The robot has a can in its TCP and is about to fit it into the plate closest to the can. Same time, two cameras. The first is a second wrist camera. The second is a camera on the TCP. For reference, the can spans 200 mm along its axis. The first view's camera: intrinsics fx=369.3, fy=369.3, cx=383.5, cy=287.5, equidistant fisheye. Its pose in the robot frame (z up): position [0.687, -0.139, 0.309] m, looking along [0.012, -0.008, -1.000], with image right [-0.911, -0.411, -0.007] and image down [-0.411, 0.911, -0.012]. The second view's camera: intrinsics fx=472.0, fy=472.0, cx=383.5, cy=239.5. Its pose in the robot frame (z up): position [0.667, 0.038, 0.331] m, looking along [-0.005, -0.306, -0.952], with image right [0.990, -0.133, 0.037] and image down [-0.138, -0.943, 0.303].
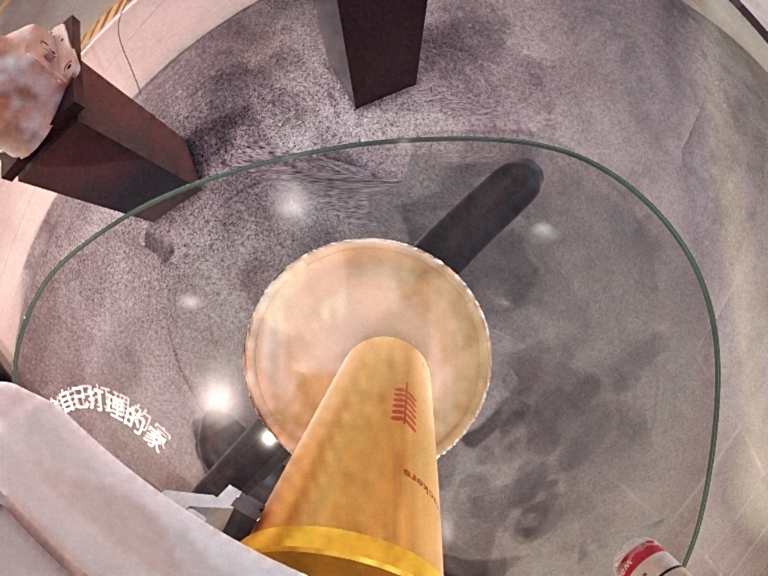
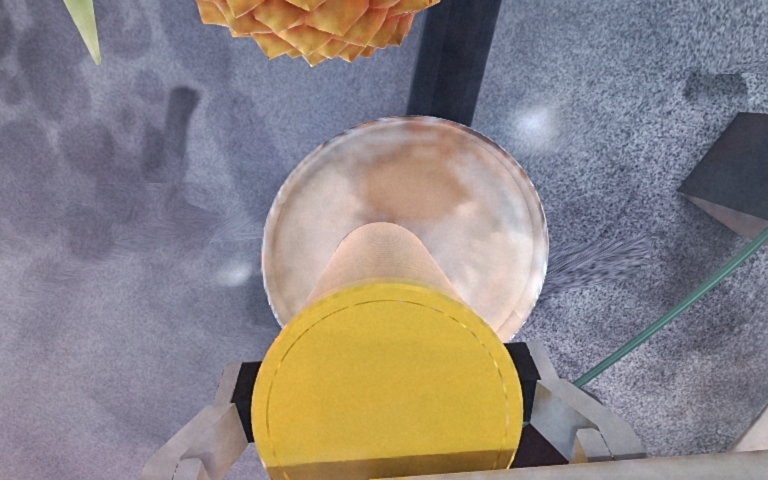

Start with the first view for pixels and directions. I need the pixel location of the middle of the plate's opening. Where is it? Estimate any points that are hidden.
(365, 367)
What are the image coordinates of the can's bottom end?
(385, 377)
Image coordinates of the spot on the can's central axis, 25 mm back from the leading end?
(382, 391)
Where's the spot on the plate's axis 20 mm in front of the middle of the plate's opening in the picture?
(364, 372)
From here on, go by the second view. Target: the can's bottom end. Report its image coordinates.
(381, 271)
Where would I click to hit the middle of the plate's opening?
(405, 264)
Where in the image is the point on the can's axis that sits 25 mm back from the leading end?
(381, 279)
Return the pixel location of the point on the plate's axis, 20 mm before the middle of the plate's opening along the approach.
(407, 275)
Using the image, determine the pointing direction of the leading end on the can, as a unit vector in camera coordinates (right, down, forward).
[-0.01, -0.12, 0.99]
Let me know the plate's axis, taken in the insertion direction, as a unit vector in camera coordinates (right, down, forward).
[-0.04, -0.30, 0.95]
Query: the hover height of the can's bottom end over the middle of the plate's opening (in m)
0.006
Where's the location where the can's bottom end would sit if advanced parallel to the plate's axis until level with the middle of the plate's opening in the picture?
(381, 268)
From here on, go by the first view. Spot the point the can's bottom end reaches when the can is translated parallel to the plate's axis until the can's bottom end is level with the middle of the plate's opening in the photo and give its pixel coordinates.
(385, 375)
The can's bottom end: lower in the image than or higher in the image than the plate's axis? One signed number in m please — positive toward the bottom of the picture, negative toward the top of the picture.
0.007
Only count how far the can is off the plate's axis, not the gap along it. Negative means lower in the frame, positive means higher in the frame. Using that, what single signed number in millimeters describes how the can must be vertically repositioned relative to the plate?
+7 mm
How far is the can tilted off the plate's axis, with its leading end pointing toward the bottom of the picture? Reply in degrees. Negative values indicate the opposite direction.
-10
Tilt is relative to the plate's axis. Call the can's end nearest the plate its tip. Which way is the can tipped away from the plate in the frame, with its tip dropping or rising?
rising
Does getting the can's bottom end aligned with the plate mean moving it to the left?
yes
